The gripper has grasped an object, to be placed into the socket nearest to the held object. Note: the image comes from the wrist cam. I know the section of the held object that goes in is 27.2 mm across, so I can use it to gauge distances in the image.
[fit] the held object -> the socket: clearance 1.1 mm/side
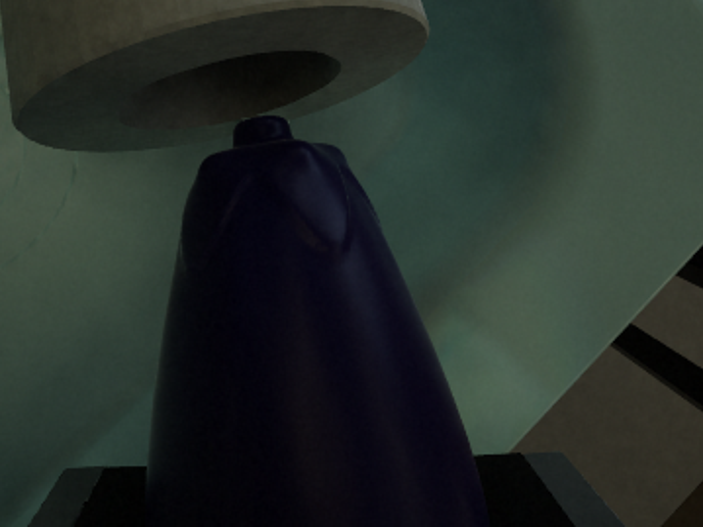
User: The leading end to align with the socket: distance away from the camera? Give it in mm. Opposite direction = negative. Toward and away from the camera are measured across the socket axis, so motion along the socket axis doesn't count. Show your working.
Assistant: Leading end at [259, 117], socket at [230, 95]
Gap along the axis ≈ 3.8 mm
Pushed straight in, it lands at [252, 89]
Its miss has a component of 0.8 px nearer to the camera
Scale that way ≈ 2.04 px/mm
Offset = 0.8 / 2.04 = 0.4 mm
Answer: 0.4
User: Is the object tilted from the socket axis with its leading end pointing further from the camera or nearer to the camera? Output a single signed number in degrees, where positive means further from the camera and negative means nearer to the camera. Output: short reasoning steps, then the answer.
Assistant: Leading end at [259, 117]
30 mm back along its center line: [296, 376]
If it were straight, that would be at [320, 373]
The difference has a component of 2.1 px further from the camera
At about 1.67 px/mm, that's 2.1 / 1.67 = 1.3 mm
Its tail end leans asin(1.3 / 30) = 2° that way, so its leading end points nearer to the camera
Answer: -2
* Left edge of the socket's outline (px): [118, 121]
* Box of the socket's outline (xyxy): [116, 50, 341, 130]
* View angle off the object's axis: 80°
